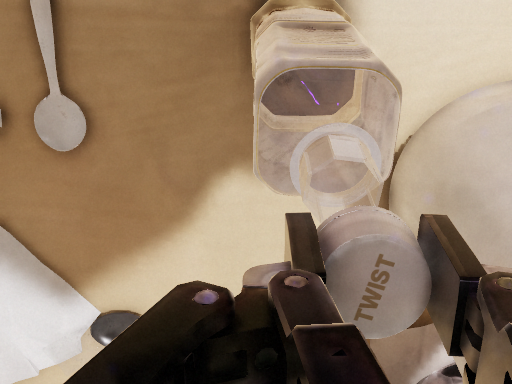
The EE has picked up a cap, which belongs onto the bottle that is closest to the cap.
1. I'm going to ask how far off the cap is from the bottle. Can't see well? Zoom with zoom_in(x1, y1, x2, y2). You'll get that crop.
zoom_in(240, 130, 480, 370)
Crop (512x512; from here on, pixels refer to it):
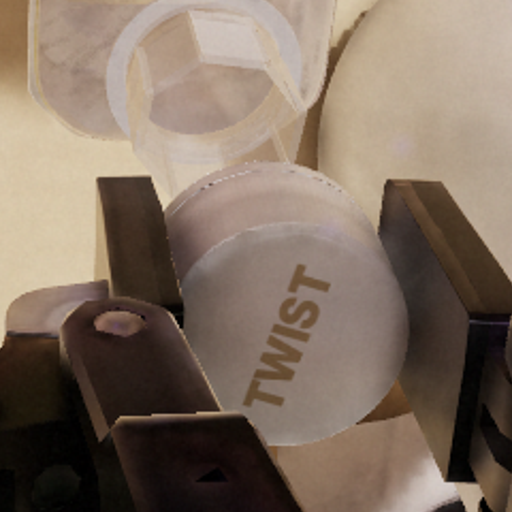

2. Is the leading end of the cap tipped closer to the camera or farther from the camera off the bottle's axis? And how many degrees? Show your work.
If it were straight, the cap would be seen about 34° from end-on
It's seen about 24° from end-on
Its tail end leans 34 - 24 = 10° closer to the camera, so its leading end points farther from the camera
Answer: 10° farther

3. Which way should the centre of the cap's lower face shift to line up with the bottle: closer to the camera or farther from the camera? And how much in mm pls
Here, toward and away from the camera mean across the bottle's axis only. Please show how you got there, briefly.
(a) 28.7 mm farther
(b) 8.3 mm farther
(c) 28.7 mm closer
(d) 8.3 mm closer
Leading end at (259, 272), bottle at (219, 132)
Gap along the axis ≈ 26.6 mm
Pushed straight on, it lands at (232, 178)
Its miss has a component of 47.4 px farther from the camera
Scale that way ≈ 5.73 px/mm
Offset = 47.4 / 5.73 = 8.3 mm
Answer: d
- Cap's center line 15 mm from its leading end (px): (279, 318)
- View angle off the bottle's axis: 28°
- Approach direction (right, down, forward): [0.00, -0.45, 0.90]
